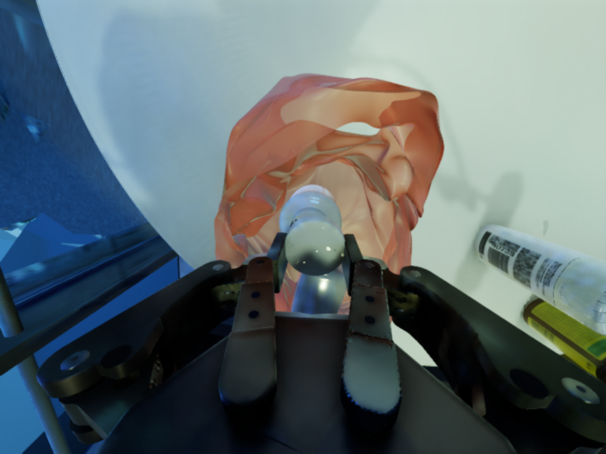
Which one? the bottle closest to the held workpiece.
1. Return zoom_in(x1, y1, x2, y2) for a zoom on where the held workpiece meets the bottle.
zoom_in(270, 190, 370, 290)
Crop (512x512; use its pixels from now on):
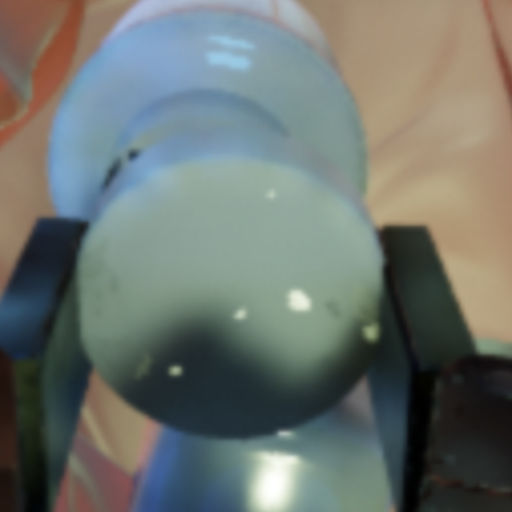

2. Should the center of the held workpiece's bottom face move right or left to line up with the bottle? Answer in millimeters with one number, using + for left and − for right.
4.8

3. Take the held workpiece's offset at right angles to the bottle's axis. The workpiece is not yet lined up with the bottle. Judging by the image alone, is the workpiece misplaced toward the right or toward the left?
Toward the right

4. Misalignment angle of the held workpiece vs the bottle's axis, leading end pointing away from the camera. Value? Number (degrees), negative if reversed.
-3

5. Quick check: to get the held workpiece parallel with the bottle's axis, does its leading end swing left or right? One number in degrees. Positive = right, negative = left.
0

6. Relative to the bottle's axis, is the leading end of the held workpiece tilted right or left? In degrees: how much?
0°

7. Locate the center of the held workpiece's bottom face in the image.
[230, 267]

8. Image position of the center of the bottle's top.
[200, 216]

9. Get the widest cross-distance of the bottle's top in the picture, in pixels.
207 px

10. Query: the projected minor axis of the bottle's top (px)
192 px

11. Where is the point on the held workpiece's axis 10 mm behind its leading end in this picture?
[229, 301]

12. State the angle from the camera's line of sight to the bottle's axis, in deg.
19°

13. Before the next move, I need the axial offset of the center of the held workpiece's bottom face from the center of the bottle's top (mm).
20.3 mm

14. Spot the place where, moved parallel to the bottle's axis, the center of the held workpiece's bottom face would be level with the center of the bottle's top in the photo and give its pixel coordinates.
[232, 218]

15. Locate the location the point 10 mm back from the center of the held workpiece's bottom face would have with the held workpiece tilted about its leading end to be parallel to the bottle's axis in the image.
[229, 297]
